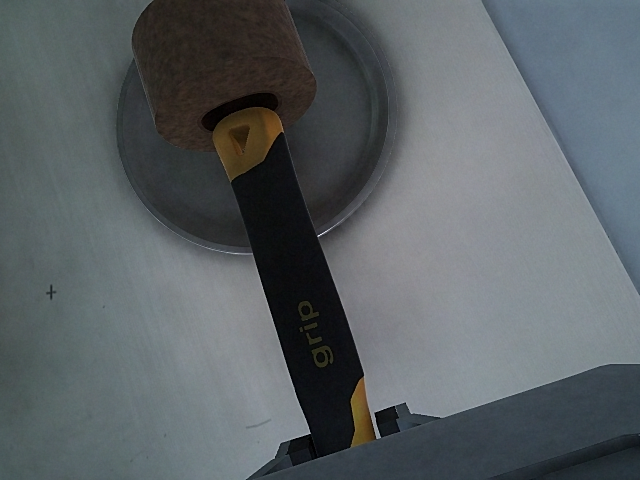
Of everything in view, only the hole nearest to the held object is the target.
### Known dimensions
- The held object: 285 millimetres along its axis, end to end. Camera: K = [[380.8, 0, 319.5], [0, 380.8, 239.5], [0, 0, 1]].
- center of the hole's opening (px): (240, 113)
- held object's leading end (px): (243, 118)
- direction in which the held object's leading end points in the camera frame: [-0.31, -0.92, 0.25]
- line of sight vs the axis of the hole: 62°
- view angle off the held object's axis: 56°
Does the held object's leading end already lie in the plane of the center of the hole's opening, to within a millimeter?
yes
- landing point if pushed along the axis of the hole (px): (242, 117)
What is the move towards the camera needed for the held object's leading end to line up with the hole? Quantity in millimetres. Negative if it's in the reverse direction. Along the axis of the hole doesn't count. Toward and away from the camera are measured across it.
5.0
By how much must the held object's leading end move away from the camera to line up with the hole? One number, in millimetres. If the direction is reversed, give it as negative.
-5.0
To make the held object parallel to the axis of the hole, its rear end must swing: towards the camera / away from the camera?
away
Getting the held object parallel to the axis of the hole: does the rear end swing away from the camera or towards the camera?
away
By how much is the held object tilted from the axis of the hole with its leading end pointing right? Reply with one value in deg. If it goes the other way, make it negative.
1
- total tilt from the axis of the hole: 7°
